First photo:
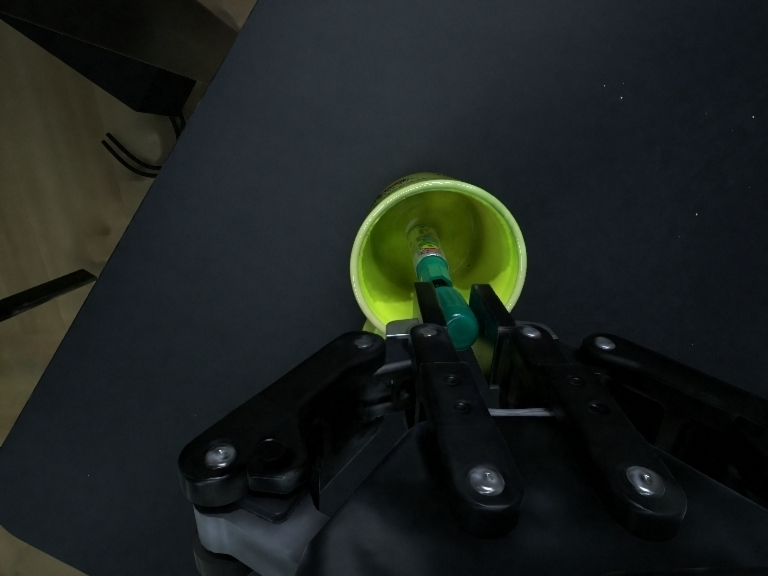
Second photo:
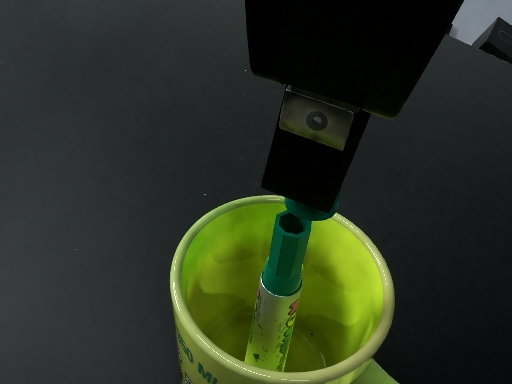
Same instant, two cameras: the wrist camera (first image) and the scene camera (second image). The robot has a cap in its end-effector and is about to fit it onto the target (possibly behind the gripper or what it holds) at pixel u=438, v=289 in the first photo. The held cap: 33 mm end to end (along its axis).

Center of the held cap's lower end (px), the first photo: (443, 307)
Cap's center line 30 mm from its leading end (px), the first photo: (457, 330)
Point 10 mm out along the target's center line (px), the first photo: (440, 297)
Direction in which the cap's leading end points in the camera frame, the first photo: [-0.03, -0.22, 0.97]
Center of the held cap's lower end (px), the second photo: (311, 203)
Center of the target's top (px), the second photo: (293, 223)
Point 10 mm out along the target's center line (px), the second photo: (297, 201)
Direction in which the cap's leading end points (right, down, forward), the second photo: [-0.03, 0.78, 0.62]
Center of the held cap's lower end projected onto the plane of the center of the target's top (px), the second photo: (306, 224)
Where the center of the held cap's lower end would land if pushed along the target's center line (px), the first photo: (441, 299)
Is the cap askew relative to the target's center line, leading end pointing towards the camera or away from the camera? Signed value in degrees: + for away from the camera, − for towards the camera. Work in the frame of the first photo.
3.3
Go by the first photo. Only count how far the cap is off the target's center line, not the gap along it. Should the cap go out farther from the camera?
No
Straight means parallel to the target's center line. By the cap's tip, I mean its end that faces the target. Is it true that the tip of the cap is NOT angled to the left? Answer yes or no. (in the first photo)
no
